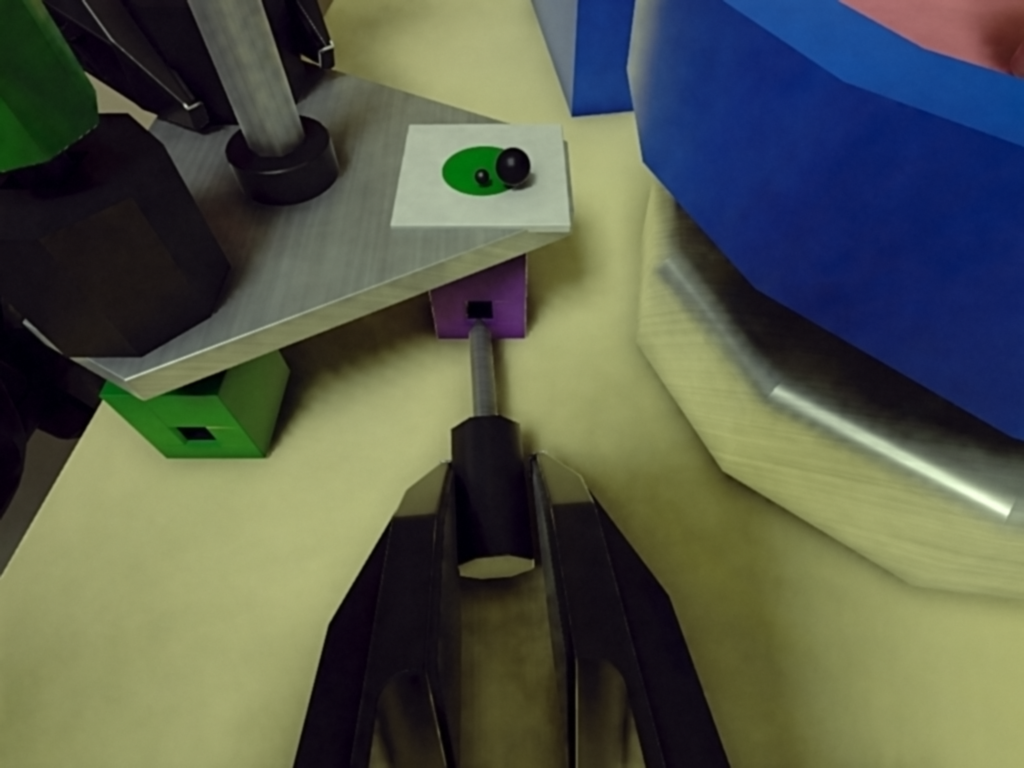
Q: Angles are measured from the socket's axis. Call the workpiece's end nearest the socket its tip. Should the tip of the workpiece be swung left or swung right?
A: It should be swung right.
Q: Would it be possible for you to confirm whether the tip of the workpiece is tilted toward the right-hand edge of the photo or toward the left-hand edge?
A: It is tilted toward the left-hand edge.
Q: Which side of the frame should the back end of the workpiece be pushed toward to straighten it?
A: Left
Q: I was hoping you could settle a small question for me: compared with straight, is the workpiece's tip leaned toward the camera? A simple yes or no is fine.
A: Yes
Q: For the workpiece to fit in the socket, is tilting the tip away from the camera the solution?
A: Yes
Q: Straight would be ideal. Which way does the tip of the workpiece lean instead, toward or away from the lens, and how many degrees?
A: Toward the lens, 2°
